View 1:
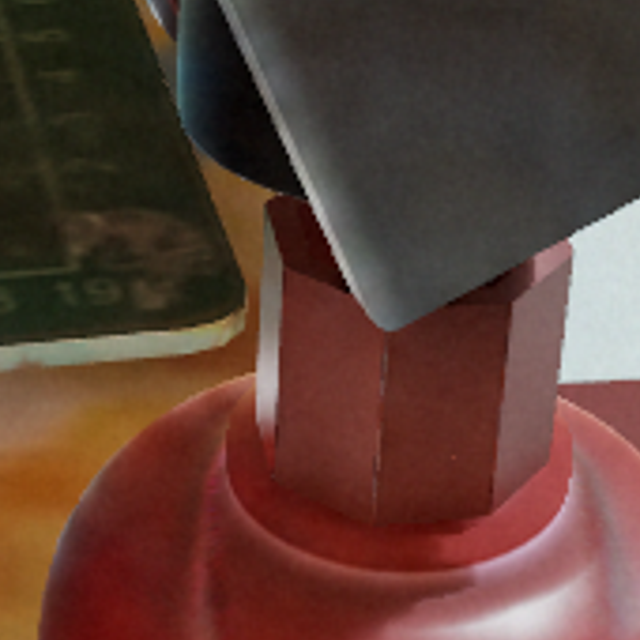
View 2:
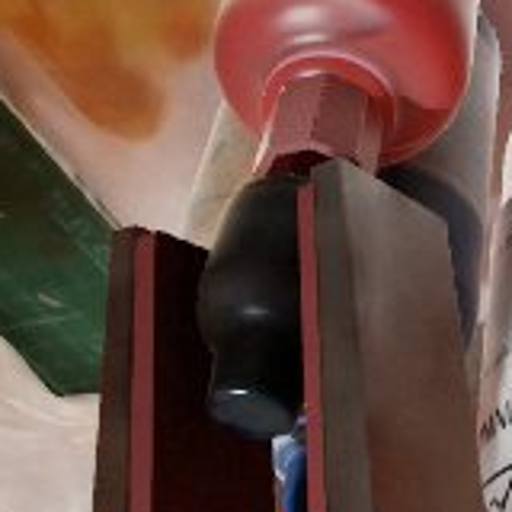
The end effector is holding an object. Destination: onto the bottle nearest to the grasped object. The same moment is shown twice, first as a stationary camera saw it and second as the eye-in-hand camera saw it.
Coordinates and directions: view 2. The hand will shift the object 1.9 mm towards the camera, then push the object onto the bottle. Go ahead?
Yes. It's already straight, so go ahead.

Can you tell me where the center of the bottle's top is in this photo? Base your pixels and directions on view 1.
(419, 227)

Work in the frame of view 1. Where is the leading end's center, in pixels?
(388, 117)

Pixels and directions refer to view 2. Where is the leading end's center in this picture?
(302, 228)

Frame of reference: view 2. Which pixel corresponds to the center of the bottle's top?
(311, 184)

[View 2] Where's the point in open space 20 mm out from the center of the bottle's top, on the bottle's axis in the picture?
(280, 314)

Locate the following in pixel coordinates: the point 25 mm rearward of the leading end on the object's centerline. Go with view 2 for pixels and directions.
(255, 407)

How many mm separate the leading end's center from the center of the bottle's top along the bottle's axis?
5.5 mm

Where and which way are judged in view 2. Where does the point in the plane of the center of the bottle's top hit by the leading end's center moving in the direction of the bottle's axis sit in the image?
(310, 195)

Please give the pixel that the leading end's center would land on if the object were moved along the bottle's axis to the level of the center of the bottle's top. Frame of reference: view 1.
(380, 220)

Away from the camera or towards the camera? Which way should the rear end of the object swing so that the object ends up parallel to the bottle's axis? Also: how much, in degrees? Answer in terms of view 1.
towards, 2°
